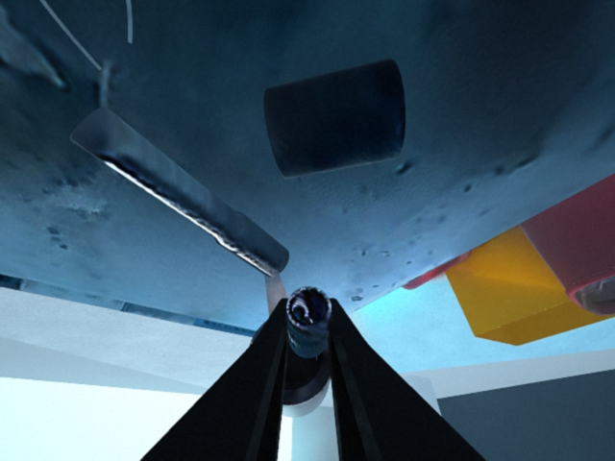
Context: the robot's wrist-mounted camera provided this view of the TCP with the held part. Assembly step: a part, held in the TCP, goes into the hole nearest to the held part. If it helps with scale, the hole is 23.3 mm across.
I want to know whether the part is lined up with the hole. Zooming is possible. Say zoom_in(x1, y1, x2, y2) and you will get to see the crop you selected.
zoom_in(250, 270, 410, 430)
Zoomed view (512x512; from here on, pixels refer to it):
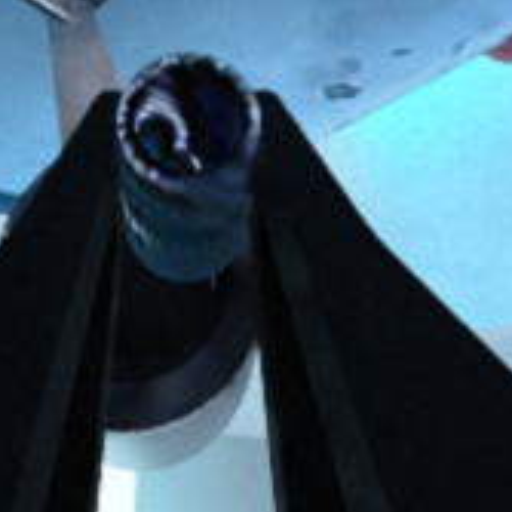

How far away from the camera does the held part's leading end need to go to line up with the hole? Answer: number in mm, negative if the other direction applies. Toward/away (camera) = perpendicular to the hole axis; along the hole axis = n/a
-6

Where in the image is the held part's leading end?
(185, 214)

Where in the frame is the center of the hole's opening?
(131, 263)

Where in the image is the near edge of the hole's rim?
(138, 360)

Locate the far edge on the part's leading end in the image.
(178, 154)

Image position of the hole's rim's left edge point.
(47, 275)

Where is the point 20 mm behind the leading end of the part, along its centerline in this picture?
(187, 159)

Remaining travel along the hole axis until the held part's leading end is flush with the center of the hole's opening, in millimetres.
0 mm
